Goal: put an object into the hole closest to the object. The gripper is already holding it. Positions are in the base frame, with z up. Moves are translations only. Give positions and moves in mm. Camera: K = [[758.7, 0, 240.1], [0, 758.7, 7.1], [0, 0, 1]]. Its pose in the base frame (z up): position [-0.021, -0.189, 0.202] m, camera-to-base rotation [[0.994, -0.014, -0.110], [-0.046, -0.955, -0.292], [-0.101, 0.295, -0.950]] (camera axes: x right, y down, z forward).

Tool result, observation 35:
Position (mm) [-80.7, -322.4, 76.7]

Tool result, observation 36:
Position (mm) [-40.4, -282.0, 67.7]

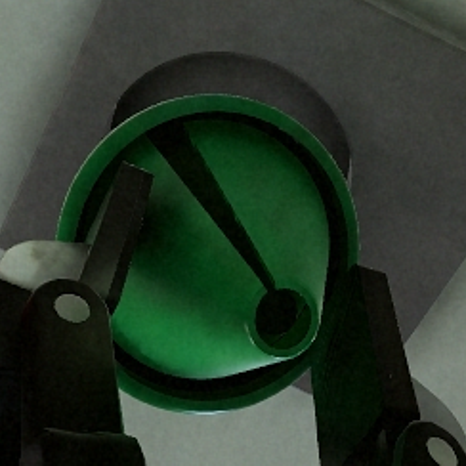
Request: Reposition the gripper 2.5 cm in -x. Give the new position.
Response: [-65.4, -282.0, 67.7]
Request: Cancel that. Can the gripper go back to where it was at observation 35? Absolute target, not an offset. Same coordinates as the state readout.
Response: [-80.7, -322.4, 76.7]
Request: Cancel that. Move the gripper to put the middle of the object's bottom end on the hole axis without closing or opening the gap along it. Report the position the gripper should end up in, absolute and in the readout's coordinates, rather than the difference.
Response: [-40.8, -282.3, 67.7]
